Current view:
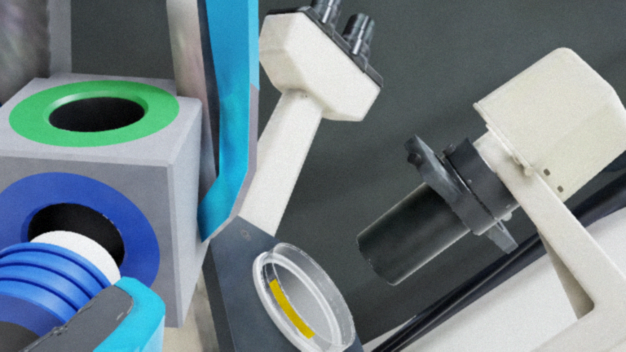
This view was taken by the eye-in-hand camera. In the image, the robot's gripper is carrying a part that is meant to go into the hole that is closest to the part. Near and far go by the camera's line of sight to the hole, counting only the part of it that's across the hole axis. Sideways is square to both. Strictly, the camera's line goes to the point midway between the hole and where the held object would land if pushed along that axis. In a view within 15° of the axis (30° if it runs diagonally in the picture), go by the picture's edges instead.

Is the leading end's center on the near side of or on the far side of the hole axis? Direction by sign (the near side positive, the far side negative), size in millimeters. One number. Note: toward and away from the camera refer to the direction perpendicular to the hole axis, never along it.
+4
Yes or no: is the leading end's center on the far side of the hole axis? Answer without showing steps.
No
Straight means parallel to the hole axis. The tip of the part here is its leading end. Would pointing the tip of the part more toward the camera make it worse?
No
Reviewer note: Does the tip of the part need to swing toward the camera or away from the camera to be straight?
The tip needs to swing 1.9° toward the camera.
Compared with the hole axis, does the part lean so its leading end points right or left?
Right
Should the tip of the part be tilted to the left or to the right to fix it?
The tip should be tilted to the left.
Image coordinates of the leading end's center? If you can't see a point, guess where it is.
x=72, y=272
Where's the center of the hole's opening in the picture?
x=74, y=246
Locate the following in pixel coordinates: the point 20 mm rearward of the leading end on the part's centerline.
x=43, y=312
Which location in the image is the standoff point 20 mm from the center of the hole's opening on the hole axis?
x=51, y=284
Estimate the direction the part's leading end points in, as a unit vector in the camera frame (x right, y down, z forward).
[0.08, -0.44, 0.90]
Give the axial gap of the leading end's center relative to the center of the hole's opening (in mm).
15
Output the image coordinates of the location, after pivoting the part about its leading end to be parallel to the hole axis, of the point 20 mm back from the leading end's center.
x=47, y=316
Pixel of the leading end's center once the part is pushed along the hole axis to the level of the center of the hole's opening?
x=88, y=244
